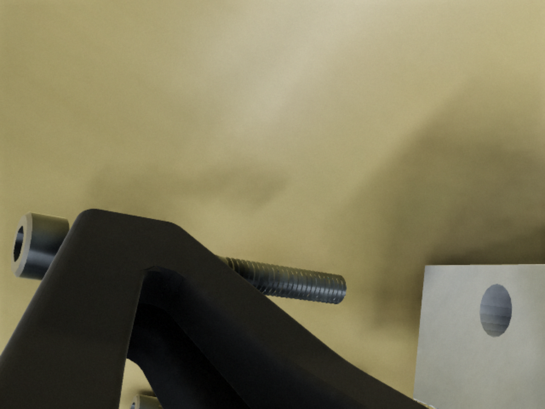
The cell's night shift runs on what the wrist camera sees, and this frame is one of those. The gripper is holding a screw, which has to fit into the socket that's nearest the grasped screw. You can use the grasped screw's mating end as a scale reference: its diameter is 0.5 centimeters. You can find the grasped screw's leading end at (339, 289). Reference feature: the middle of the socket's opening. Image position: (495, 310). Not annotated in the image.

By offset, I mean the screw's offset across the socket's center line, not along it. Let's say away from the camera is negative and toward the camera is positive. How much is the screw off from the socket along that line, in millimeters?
-2 mm
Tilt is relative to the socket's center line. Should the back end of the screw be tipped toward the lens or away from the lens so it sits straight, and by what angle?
Away from the lens, 18°
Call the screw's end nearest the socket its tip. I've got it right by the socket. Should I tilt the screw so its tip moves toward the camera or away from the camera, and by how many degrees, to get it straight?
Tip toward the camera, 18°
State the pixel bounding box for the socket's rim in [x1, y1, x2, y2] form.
[479, 283, 511, 337]
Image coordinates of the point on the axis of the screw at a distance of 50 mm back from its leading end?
(32, 245)
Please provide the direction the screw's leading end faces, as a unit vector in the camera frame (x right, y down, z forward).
[0.83, 0.18, 0.53]
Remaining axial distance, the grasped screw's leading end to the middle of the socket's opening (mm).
29 mm
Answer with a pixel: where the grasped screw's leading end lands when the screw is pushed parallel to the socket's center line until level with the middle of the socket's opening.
(488, 308)
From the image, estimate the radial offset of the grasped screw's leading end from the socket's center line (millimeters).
2 mm
